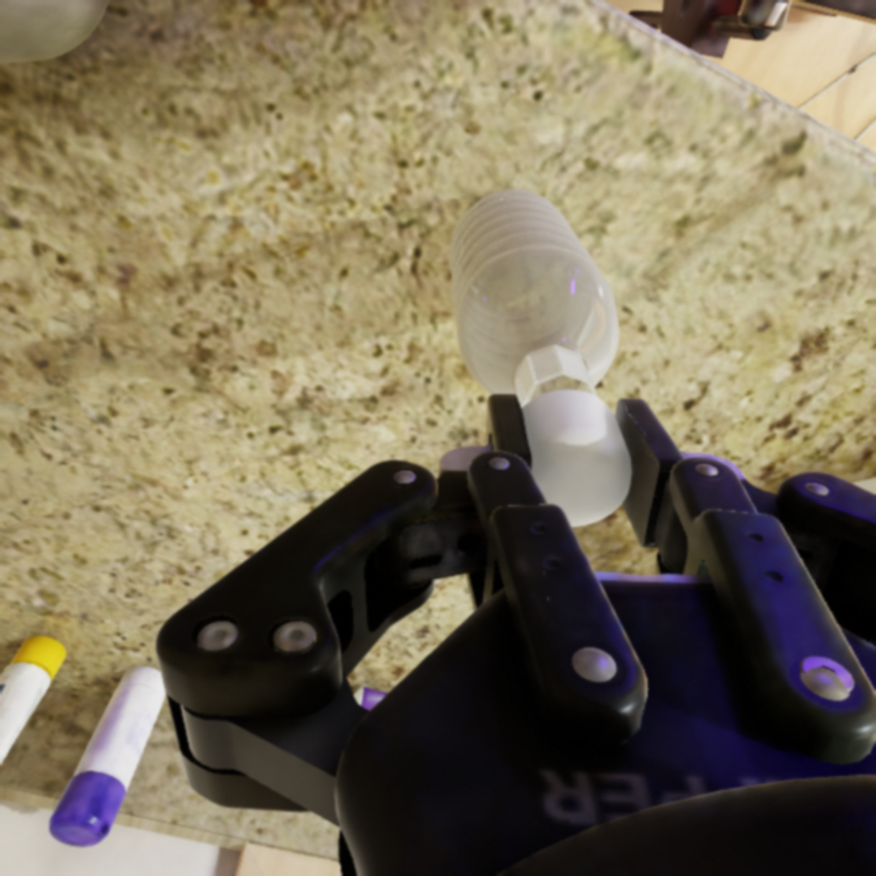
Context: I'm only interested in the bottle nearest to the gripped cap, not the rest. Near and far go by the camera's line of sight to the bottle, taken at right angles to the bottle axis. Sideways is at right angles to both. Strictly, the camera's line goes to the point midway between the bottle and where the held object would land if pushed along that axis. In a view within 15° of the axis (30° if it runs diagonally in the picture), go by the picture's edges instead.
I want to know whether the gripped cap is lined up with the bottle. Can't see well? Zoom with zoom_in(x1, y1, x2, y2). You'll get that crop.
zoom_in(420, 270, 670, 520)
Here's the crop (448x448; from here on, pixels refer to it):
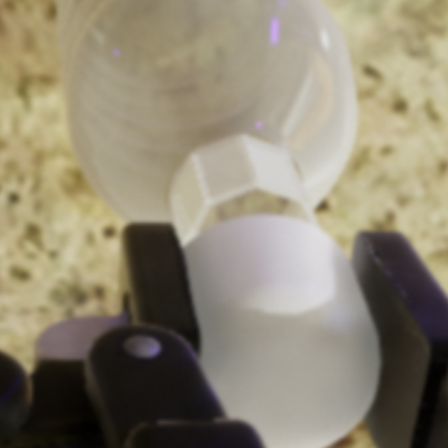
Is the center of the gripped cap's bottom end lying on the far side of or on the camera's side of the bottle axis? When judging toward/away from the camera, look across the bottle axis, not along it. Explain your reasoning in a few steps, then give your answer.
Leading end at [256, 299], bottle at [253, 244]
Gap along the axis ≈ 22.4 mm
Pushed straight on, it lands at [234, 227]
Its miss has a component of 22.2 px towards the camera
Scale that way ≈ 5.28 px/mm
Offset = 22.2 / 5.28 = 4.2 mm
So: camera's side
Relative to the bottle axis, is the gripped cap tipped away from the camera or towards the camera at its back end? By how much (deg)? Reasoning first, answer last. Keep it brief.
Leading end at [256, 299]
20 mm back along its center line: [278, 378]
If it were straight, that would be at [280, 379]
The difference has a component of 1.9 px towards the camera
At about 6.07 px/mm, that's 1.9 / 6.07 = 0.3 mm
Its back end leans asin(0.3 / 20) = 1° that way, so its leading end points away from the camera
So: 1° towards
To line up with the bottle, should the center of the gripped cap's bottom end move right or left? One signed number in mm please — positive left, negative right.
-2.1
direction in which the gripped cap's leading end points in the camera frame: [0.02, -0.52, 0.85]
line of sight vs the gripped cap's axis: 33°
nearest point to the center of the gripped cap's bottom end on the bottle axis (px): [277, 318]
